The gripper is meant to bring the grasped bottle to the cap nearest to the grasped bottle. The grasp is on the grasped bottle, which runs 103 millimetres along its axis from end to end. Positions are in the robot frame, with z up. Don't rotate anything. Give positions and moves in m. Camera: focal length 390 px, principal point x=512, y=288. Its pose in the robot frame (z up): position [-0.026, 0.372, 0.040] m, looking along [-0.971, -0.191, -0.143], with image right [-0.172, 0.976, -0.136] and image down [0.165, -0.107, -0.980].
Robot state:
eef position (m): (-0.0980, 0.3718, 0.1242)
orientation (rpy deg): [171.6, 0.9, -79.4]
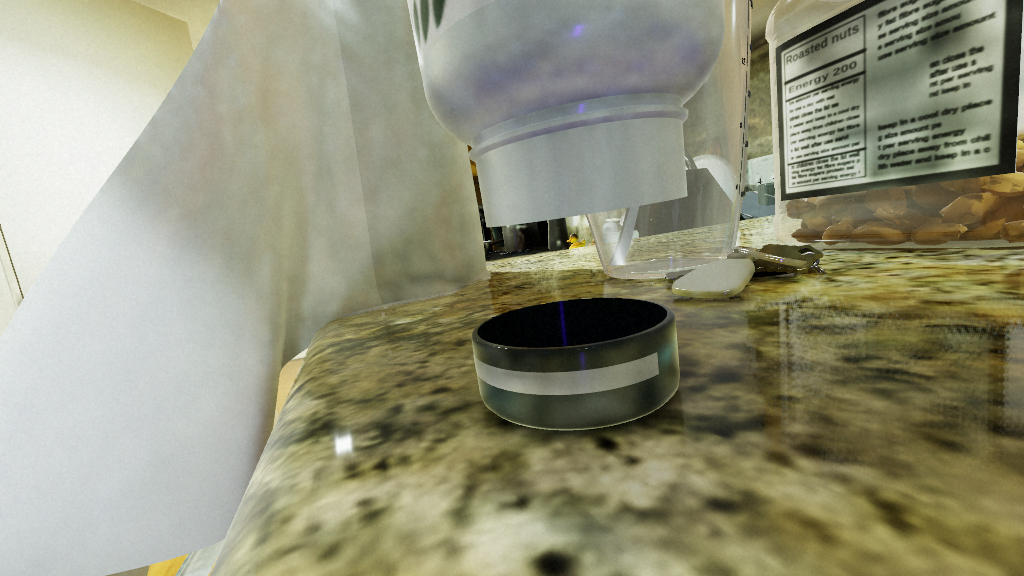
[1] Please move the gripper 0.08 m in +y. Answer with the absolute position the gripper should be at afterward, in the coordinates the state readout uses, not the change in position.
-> (-0.0980, 0.4518, 0.1242)

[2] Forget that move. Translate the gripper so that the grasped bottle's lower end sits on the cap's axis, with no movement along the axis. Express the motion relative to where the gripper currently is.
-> (-0.0007, -0.0049, 0.0000)
